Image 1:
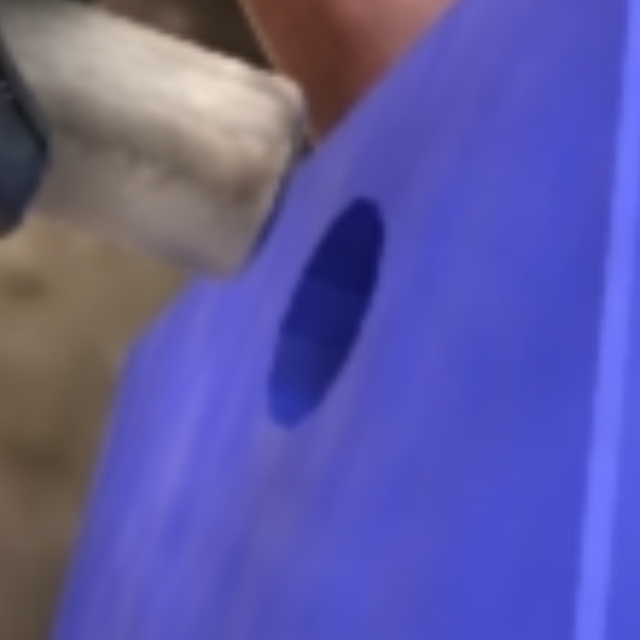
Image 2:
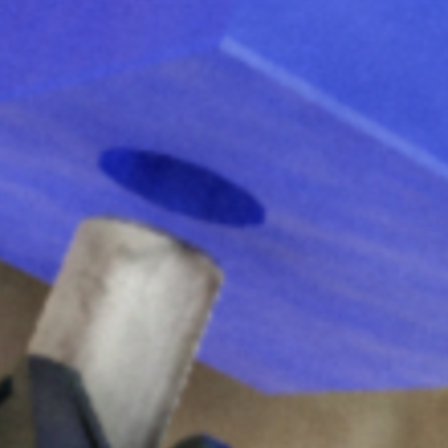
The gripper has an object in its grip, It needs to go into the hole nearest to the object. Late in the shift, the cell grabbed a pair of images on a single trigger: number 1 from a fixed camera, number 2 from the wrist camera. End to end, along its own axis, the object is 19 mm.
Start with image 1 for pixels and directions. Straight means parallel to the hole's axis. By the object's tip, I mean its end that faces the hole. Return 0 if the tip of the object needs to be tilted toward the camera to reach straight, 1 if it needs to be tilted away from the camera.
1

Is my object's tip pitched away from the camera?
No.

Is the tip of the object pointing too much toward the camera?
Yes

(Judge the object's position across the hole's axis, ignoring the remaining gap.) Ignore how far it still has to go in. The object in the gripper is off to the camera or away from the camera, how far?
To the camera, 2.2 mm.

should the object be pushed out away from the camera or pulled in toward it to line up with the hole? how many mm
pushed out away from the camera, 2.2 mm

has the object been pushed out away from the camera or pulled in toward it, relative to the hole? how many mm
pulled in toward the camera, 2.2 mm

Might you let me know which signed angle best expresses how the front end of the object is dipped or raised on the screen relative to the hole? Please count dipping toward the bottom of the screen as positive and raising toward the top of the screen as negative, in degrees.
-2°

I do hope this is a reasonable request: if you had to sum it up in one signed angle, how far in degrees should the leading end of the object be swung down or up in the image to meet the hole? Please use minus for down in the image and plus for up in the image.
-2°

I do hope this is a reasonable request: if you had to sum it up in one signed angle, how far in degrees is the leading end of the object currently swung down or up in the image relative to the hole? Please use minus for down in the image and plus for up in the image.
+2°

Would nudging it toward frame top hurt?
Yes

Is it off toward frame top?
Yes
